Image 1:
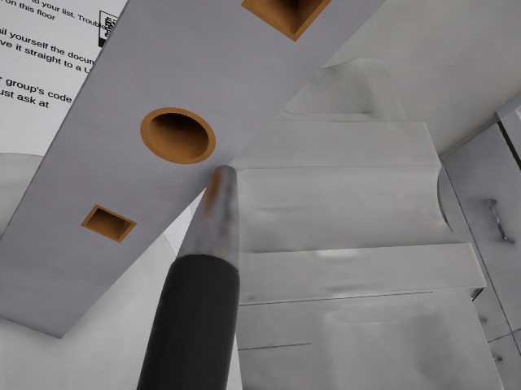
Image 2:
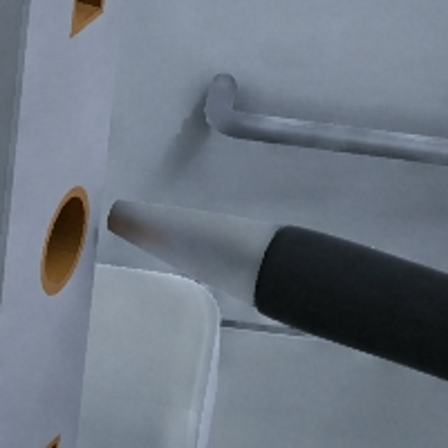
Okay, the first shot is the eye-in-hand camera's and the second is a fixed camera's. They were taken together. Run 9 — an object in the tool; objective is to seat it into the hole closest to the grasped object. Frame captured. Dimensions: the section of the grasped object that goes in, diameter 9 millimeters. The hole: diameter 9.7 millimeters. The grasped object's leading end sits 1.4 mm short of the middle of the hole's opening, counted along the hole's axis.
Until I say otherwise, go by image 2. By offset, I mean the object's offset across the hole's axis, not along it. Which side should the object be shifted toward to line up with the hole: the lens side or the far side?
the lens side

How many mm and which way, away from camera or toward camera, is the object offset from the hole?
8.4 mm away from the camera.
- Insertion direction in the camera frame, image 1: [0.11, -0.74, 0.66]
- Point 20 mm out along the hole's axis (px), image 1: (145, 240)
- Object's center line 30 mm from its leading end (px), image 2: (375, 302)
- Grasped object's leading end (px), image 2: (113, 214)

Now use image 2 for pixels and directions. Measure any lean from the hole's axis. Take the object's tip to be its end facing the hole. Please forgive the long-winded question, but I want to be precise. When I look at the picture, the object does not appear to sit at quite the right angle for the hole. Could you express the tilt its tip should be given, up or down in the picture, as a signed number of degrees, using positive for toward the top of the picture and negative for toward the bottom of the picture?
-2.7°
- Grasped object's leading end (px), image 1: (226, 172)
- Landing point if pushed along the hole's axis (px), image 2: (101, 211)
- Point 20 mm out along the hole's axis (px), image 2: (239, 290)
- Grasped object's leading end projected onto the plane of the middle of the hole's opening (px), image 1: (227, 165)
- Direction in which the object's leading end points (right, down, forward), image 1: [0.12, -0.79, 0.60]

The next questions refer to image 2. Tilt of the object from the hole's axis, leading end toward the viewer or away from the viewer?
Toward

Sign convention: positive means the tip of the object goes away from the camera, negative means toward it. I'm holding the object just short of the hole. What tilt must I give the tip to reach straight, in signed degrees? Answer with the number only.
3.6
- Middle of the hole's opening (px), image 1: (178, 137)
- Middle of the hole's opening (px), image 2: (64, 240)
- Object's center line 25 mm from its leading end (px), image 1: (196, 316)
